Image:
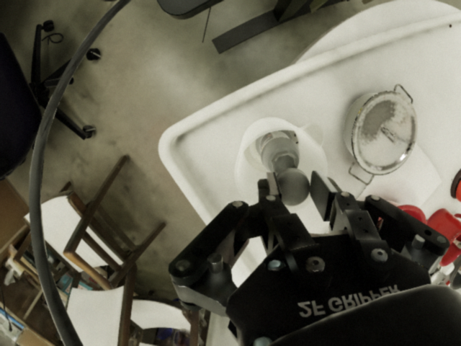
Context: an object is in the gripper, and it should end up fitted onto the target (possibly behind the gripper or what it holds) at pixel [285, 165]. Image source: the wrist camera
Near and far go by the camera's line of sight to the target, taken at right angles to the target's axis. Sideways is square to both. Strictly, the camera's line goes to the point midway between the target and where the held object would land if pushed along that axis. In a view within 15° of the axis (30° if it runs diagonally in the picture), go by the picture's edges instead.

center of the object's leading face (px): (290, 186)
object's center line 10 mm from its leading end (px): (293, 190)
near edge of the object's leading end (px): (283, 170)
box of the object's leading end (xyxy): [272, 168, 308, 203]
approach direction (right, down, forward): [0.03, -0.42, 0.91]
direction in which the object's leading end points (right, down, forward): [0.06, -0.26, 0.97]
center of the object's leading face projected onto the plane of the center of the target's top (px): (284, 171)

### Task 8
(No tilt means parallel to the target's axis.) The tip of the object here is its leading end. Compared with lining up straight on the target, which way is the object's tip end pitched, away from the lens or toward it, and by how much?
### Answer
Away from the lens, 9°

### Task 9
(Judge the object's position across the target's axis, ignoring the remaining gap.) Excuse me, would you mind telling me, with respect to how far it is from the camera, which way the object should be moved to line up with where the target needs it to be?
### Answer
Nearer the camera

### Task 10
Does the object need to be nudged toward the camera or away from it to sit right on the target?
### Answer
Toward it
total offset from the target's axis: 5.4 mm
